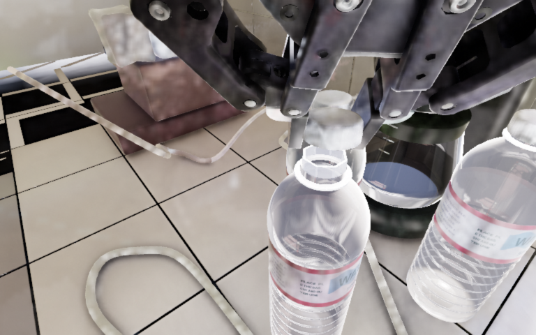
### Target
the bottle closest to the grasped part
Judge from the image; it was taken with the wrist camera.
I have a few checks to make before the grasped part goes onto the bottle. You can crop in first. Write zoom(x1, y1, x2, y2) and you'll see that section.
zoom(280, 80, 390, 190)
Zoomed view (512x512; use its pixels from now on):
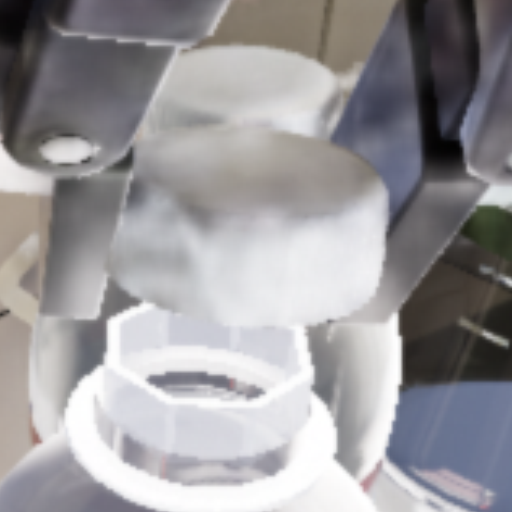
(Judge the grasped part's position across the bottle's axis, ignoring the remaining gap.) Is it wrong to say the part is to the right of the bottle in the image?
No
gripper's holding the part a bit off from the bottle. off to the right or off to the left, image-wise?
to the right
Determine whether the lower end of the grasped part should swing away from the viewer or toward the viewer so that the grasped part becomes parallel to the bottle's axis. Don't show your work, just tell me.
Away
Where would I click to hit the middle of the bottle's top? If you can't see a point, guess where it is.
x=207, y=346
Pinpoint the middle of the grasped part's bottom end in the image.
x=236, y=266
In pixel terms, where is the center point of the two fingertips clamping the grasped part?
x=208, y=245
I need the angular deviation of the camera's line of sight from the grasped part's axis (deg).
66.0 degrees
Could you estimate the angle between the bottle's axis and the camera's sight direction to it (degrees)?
56.1 degrees
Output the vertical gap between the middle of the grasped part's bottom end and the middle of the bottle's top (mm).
10.8 mm
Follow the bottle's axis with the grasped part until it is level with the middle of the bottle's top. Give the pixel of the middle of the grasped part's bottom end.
x=226, y=347
